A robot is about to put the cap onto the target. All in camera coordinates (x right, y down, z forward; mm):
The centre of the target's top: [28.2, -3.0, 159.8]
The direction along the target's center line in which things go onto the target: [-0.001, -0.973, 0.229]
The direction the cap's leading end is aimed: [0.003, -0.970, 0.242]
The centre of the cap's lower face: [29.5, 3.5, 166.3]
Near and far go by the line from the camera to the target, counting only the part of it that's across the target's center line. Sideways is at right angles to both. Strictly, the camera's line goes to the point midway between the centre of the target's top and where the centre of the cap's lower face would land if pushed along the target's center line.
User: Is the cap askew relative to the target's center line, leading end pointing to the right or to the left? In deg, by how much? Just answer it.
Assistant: 0 deg
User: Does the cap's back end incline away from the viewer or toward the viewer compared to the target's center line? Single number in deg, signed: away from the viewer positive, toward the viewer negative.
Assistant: -1
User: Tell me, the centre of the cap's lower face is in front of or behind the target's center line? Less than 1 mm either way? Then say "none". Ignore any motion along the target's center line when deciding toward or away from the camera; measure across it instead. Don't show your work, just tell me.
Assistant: behind
